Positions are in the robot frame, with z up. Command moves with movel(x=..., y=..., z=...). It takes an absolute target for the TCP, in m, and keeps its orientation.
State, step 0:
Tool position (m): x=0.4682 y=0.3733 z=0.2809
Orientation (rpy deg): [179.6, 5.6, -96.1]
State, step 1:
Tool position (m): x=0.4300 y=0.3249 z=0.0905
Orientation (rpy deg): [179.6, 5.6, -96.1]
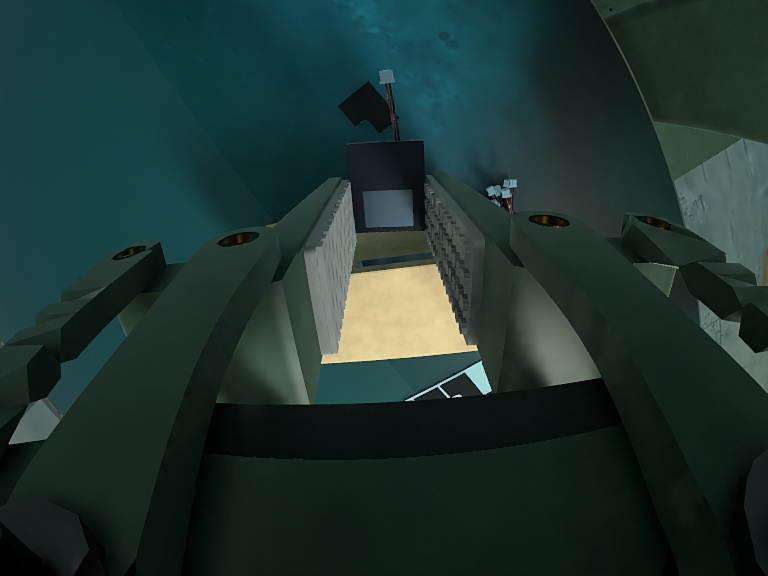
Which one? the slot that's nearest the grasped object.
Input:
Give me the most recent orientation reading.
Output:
[179.6, 5.6, -96.1]

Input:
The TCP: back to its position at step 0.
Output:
movel(x=0.4682, y=0.3733, z=0.2809)
